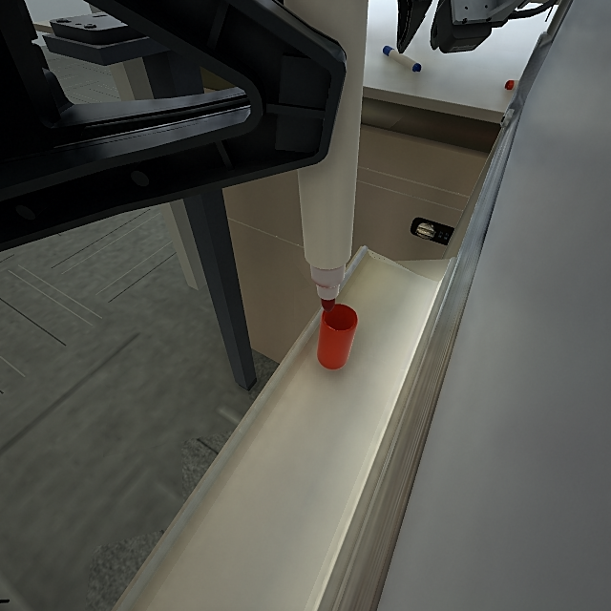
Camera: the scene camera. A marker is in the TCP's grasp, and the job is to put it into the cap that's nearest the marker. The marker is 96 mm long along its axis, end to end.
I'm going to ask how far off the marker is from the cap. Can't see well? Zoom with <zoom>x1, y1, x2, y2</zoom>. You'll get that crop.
<zoom>270, 200, 410, 340</zoom>
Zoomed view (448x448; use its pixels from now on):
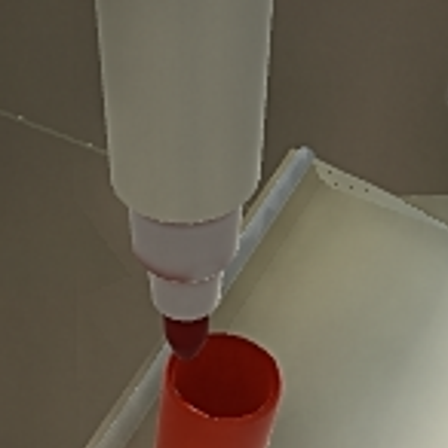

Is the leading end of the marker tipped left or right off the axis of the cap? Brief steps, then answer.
Leading end at [186, 355]
30 mm back along its center line: [184, 60]
If it were straight, that would be at [219, 62]
The difference has a component of 35.1 px left
At about 15.26 px/mm, that's 35.1 / 15.26 = 2.3 mm
Its upper end leans asin(2.3 / 30) = 4° that way, so its leading end points right
So: Right

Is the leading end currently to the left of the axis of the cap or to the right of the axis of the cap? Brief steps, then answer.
Leading end at [186, 355], cap at [223, 376]
Gap along the axis ≈ 3.0 mm
Pushed straight in, it lands at [184, 377]
Its miss has a component of 39.2 px left
Scale that way ≈ 11.25 px/mm
Offset = 39.2 / 11.25 = 3.5 mm
So: Left

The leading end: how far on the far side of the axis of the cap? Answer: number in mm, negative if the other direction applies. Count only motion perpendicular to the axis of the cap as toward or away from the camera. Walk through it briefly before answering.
Leading end at [186, 355], cap at [223, 376]
Gap along the axis ≈ 3.0 mm
Pushed straight in, it lands at [184, 377]
Its miss has a component of 6.5 px to the near side
Scale that way ≈ 8.61 px/mm
Offset = 6.5 / 8.61 = 0.8 mm
So: -0.8
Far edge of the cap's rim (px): [228, 338]
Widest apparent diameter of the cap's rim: 101 px
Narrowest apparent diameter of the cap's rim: 76 px
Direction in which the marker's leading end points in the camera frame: [0.06, 0.66, 0.75]
